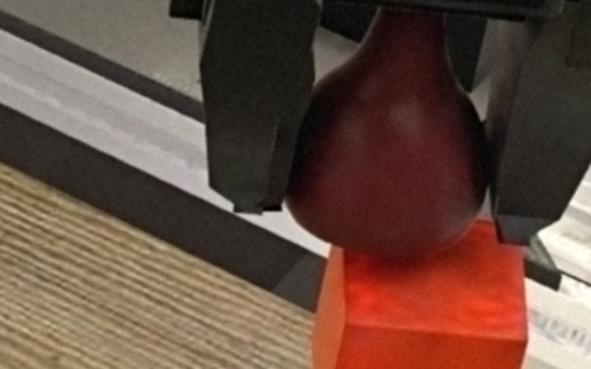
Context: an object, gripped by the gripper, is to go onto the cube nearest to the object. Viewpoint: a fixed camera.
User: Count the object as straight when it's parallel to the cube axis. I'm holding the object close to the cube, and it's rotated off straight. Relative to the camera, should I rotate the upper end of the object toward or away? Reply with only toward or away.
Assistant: toward
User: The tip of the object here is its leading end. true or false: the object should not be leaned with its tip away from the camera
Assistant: false
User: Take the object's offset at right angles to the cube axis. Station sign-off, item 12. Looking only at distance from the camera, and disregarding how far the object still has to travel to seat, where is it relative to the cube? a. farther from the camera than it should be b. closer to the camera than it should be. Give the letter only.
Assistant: a
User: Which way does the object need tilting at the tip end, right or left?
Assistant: Left
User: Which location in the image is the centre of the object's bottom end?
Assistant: (374, 216)
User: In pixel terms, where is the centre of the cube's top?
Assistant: (433, 268)
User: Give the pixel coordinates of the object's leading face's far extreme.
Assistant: (385, 178)
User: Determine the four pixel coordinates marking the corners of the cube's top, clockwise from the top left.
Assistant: (339, 197), (522, 220), (531, 342), (341, 318)
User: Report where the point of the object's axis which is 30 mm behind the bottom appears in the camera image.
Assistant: (406, 43)
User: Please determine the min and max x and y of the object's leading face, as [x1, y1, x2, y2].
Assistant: [282, 174, 467, 261]
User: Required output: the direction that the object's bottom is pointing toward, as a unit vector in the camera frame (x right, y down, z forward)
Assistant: [-0.16, 0.89, 0.43]
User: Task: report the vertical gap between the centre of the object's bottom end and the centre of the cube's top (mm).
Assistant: 5 mm
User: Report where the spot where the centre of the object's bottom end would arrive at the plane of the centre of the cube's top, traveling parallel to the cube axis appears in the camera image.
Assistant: (369, 239)
